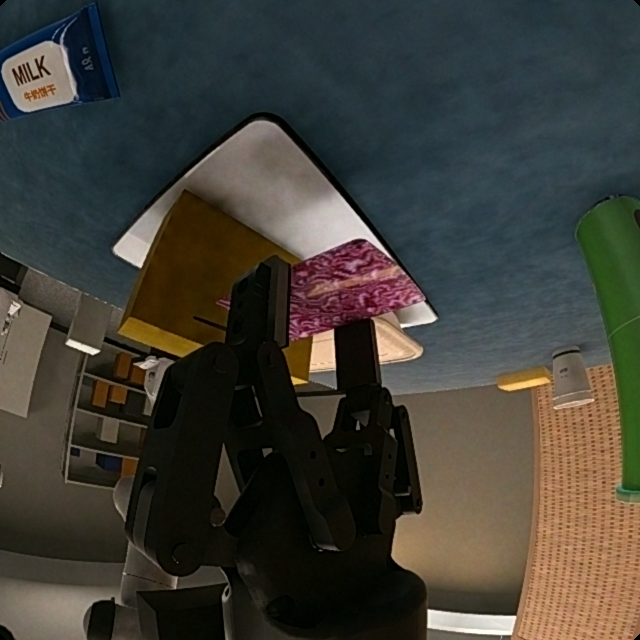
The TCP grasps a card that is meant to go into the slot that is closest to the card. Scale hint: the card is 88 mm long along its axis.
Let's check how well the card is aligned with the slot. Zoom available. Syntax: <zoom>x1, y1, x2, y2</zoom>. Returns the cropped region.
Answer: <zoom>80, 130, 460, 510</zoom>
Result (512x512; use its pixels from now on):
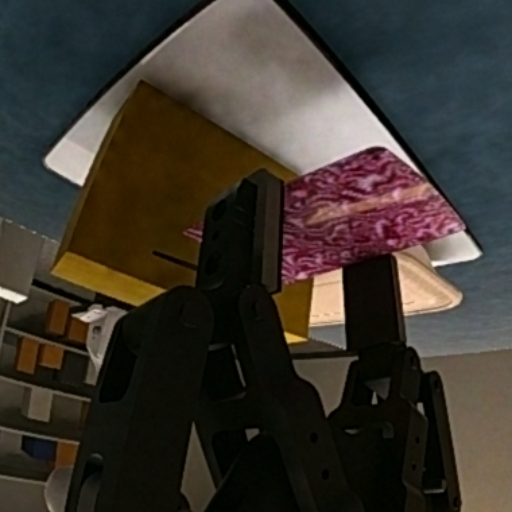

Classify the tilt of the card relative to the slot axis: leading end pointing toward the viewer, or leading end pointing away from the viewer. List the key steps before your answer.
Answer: If it were straight, the card would be seen about 37° from end-on
It's seen about 42° from end-on
Its back end leans 42 - 37 = 5° away from the viewer, so its leading end points toward the viewer
Final answer: Toward

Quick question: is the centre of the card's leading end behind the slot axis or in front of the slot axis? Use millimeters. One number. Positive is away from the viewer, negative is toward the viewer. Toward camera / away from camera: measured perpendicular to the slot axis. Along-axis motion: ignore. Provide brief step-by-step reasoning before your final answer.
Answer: Leading end at (236, 260), slot at (207, 272)
Gap along the axis ≈ 28.8 mm
Pushed straight in, it lands at (202, 274)
Its miss has a component of 5.2 px toward the viewer
Scale that way ≈ 1.78 px/mm
Offset = 5.2 / 1.78 = 2.9 mm
Final answer: -2.9
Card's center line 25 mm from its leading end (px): (278, 244)
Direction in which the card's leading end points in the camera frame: [-0.77, 0.24, 0.59]
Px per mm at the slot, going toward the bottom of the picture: 2.1
